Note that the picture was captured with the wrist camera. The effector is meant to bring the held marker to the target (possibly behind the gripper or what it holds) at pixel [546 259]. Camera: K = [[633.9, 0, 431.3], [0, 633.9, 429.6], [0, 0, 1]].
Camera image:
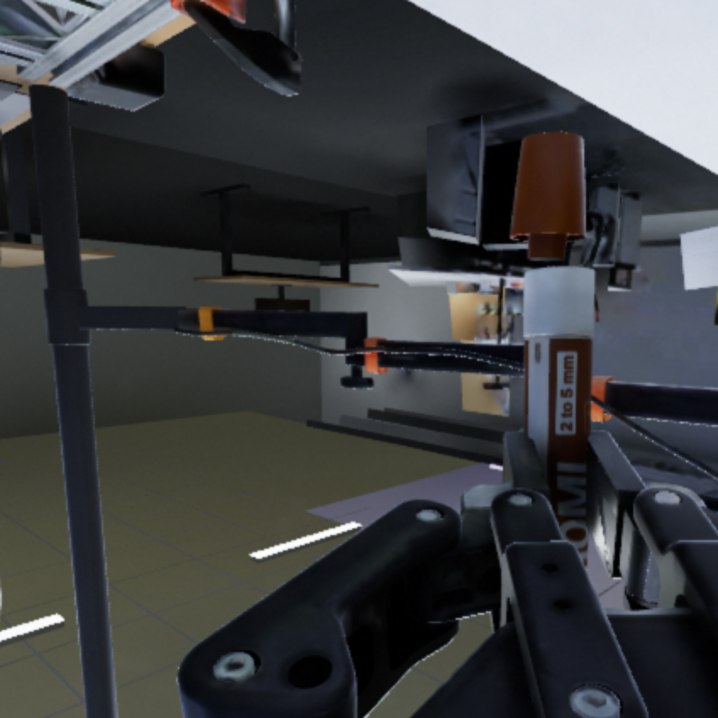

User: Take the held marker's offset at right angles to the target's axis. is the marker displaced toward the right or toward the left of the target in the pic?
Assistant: toward the right
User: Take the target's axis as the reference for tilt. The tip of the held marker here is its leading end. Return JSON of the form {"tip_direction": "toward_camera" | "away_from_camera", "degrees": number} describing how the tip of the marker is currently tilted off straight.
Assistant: {"tip_direction": "away_from_camera", "degrees": 5}
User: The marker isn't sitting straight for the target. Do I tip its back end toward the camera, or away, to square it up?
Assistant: Away
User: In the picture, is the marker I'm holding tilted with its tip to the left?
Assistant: Yes
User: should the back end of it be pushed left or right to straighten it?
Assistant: left
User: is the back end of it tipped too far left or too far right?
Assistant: right
